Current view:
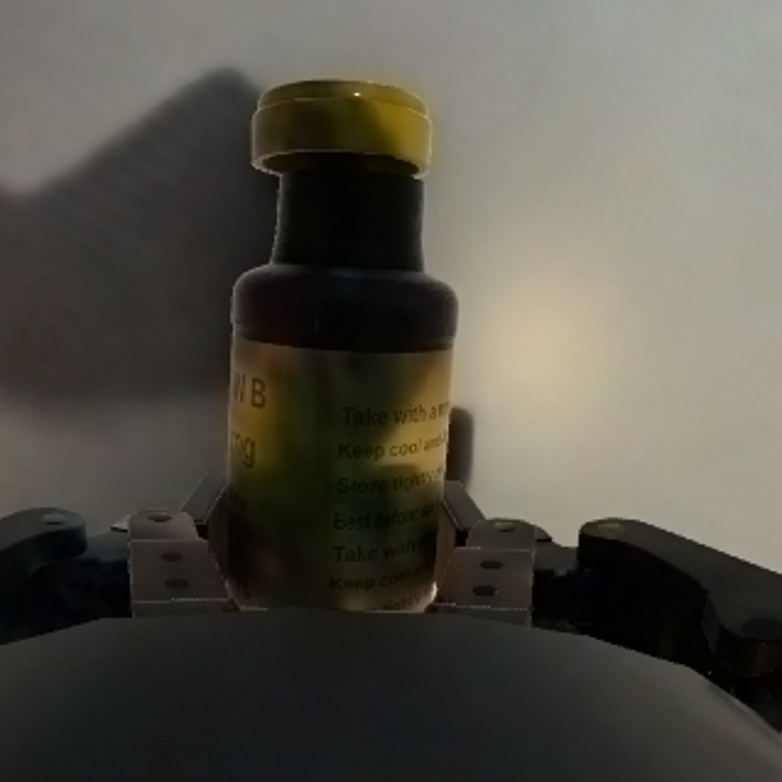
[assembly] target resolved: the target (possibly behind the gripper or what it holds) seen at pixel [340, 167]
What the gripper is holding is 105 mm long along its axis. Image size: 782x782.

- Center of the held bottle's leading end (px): [352, 180]
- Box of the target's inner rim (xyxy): [261, 151, 419, 181]
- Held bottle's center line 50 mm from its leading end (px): [339, 406]
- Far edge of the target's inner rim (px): [340, 180]
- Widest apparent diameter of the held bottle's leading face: 145 px
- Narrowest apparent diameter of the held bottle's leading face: 21 px
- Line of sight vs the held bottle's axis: 81.9°
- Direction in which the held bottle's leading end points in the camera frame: [0.06, -1.00, 0.04]
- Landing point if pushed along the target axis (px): [353, 164]
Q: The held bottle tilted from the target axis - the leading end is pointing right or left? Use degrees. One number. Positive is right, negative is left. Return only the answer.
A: 0.9
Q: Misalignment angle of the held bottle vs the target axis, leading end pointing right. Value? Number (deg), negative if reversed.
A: 0.9
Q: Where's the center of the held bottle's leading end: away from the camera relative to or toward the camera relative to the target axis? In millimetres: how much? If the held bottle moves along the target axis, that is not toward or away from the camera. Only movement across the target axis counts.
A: Unclear from this view: probably between 10 mm toward and 3 mm away. A closer look or another angle would help.
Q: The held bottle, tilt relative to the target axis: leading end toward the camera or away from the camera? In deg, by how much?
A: Toward, 1.4°
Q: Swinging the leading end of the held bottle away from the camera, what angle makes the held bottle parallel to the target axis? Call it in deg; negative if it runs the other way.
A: 1.4
